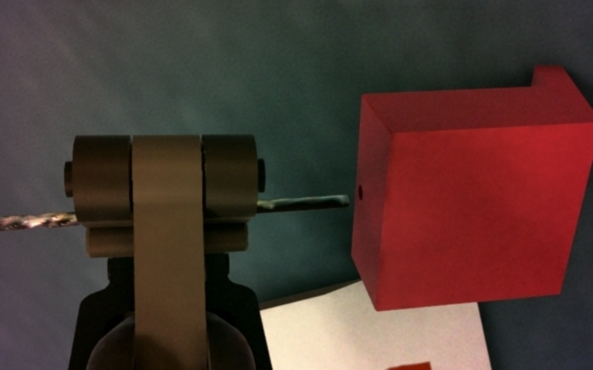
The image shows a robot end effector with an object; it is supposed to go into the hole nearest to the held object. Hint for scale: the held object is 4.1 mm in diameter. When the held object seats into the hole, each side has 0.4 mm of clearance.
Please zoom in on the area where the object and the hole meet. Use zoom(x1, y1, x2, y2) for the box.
zoom(220, 120, 380, 280)
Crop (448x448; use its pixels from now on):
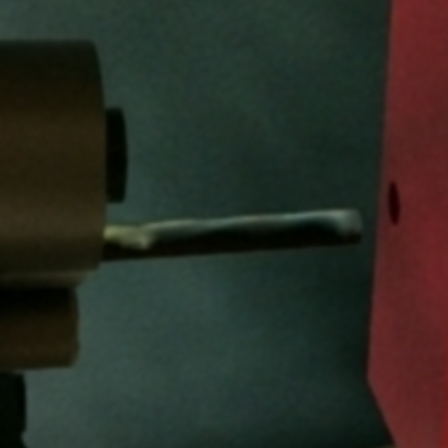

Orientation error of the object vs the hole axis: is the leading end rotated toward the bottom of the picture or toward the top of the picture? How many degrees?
0°

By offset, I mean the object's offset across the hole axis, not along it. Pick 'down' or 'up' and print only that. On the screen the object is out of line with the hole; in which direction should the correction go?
up

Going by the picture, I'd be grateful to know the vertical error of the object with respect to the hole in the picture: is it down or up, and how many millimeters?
Down, 2.3 mm

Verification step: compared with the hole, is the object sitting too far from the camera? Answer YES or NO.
YES
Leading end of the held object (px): [356, 227]
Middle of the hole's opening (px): [393, 203]
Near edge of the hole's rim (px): [399, 202]
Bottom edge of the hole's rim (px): [395, 225]
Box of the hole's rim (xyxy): [388, 181, 399, 225]
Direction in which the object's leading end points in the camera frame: [0.97, -0.06, 0.25]
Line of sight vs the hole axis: 75°
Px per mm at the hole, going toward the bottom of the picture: 9.1
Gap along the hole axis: 3.8 mm
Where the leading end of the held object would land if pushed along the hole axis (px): [389, 225]
